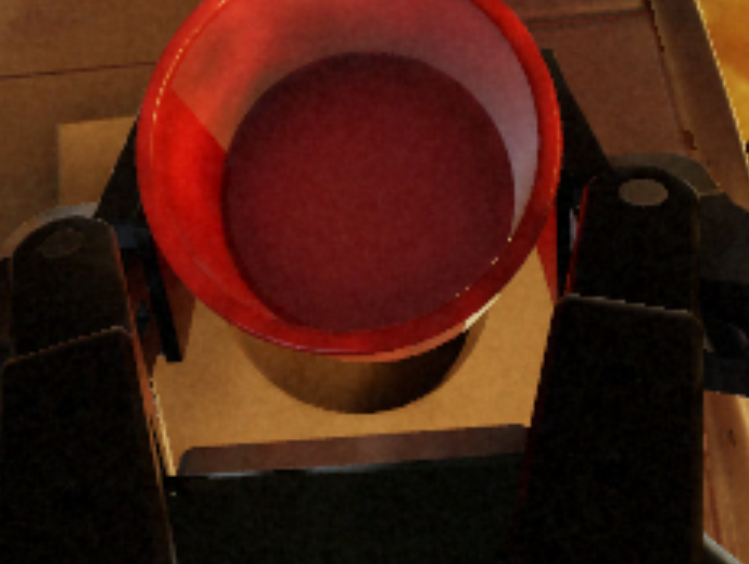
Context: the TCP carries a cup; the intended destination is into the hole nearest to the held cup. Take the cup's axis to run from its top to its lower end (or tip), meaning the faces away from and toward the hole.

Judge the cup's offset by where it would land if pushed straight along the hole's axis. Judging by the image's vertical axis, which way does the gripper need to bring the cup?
Down
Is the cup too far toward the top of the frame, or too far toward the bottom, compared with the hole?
Too far toward the top
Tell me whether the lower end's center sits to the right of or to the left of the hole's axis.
left
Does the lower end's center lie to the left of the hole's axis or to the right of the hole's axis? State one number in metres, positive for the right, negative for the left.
-0.001
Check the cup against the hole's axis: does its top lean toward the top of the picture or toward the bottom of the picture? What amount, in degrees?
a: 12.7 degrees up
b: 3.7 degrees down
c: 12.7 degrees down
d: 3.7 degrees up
b
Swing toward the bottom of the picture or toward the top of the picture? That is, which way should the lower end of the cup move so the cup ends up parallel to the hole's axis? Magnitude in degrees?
down, 3.7 degrees
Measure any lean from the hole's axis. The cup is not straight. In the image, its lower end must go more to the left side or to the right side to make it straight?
left
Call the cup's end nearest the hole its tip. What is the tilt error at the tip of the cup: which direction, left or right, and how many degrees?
Right, 9.5°
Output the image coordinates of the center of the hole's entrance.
x=356, y=265
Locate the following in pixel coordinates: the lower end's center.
x=365, y=193
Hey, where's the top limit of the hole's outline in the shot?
x=353, y=135
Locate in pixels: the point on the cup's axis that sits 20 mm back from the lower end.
x=353, y=161
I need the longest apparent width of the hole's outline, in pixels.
280 px
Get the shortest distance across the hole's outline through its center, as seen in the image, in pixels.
271 px
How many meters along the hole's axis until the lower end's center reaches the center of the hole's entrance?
Unclear from nearly end-on: about 0.034 to 0.052 m. A side view would help.
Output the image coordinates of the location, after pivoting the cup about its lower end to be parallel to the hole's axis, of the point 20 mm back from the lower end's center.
x=378, y=151
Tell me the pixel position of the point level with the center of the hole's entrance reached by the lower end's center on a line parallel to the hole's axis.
x=348, y=247
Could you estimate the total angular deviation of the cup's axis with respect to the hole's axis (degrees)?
10.2 degrees
